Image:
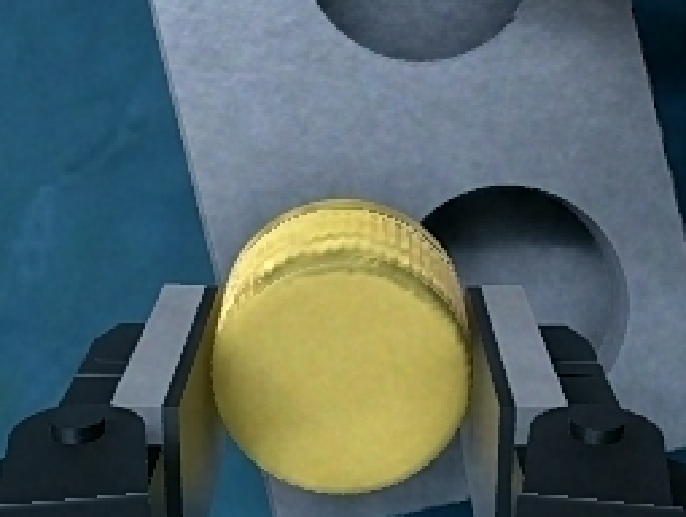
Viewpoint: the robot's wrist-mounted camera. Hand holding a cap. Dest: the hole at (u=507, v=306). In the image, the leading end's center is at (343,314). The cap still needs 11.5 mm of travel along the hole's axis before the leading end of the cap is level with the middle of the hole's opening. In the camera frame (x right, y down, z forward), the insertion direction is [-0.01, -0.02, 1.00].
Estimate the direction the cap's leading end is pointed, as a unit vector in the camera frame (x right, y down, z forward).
[-0.01, -0.29, 0.96]
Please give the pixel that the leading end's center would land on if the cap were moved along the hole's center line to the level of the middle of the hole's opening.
(344,304)
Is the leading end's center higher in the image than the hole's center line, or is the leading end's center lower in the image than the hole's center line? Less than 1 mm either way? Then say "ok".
ok
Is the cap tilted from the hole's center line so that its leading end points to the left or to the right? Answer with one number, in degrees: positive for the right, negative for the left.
0
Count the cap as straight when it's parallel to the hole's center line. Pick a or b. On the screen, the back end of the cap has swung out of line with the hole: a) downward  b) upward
a
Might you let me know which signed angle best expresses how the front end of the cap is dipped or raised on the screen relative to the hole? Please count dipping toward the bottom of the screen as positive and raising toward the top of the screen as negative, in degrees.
-15°
